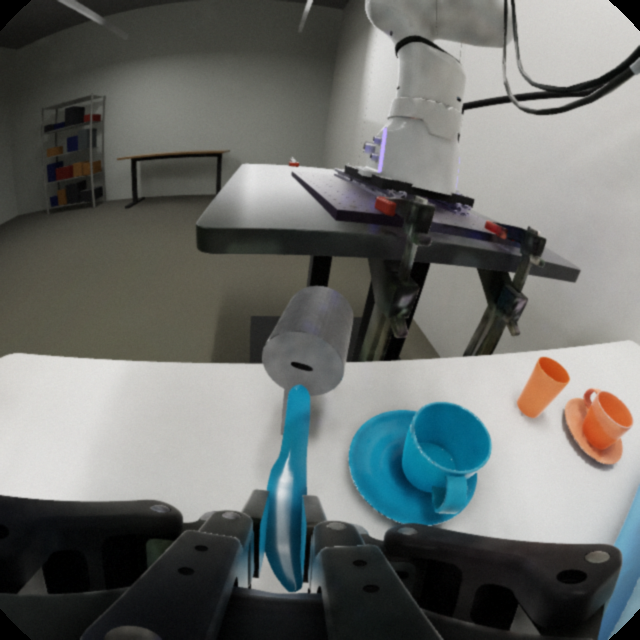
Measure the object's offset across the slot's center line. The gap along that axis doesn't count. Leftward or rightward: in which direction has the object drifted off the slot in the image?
Rightward
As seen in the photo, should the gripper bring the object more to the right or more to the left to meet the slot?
It should bring it more to the left.
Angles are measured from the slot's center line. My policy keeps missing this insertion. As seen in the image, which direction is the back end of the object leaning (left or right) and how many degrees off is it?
Right, 9 degrees
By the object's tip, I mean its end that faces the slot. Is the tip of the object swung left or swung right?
It's swung left.
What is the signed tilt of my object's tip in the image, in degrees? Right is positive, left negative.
-9°
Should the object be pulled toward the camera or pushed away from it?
pulled
